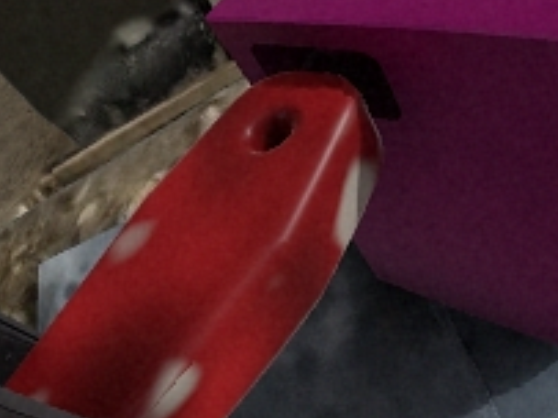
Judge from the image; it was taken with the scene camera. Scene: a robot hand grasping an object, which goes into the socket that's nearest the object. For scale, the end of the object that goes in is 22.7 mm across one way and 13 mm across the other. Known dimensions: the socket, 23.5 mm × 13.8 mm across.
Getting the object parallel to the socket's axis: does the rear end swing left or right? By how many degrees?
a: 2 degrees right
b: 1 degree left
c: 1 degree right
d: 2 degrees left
a
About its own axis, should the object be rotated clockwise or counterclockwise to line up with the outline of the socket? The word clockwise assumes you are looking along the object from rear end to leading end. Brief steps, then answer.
Across its leading end, its midline runs from (313,64) to (347,127)
Matched to the socket, that would run from (315,64) to (345,126)
So it's rolled about 3° counterclockwise
=> clockwise
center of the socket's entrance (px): (323,80)
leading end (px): (331,97)
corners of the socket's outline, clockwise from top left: (244,42), (375,52), (405,122), (283,101)
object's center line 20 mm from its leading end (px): (254,206)
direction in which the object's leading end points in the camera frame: [0.59, -0.72, 0.36]
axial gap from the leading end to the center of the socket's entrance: 2.3 mm
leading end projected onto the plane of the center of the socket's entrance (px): (338,85)
